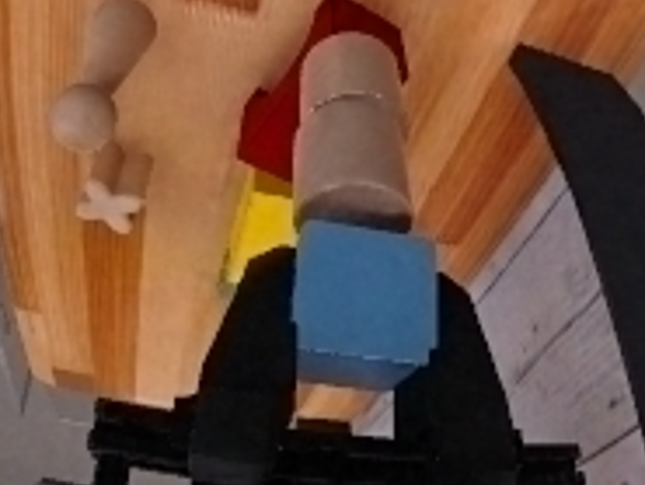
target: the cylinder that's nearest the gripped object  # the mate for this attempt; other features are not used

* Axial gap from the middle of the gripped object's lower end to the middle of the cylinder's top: 4.5 mm
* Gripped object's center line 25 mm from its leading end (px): (349, 357)
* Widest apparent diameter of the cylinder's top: 120 px
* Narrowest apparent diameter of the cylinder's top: 78 px
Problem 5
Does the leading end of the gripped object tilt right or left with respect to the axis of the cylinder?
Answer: Right
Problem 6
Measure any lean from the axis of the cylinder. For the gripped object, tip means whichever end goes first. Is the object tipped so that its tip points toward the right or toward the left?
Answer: Its tip points toward the right.
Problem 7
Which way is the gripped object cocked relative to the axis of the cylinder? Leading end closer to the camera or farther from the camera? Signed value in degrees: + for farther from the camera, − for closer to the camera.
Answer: -12.1
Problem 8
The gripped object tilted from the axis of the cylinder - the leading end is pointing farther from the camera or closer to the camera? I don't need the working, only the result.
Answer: Closer
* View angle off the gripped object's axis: 64.8°
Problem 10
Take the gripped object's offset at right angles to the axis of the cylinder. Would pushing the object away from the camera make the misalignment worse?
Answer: Yes
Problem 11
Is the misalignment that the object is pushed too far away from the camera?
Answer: Yes
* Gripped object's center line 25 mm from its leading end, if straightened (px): (361, 348)
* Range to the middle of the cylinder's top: 14.5 cm
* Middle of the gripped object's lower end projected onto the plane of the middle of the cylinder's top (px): (354, 240)
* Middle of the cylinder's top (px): (353, 226)
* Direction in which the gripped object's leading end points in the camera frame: [0.05, -0.83, 0.55]
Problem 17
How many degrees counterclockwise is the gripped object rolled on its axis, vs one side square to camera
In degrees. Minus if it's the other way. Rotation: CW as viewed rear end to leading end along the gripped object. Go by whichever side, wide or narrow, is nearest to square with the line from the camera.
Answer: -11.9
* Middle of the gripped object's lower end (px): (355, 255)
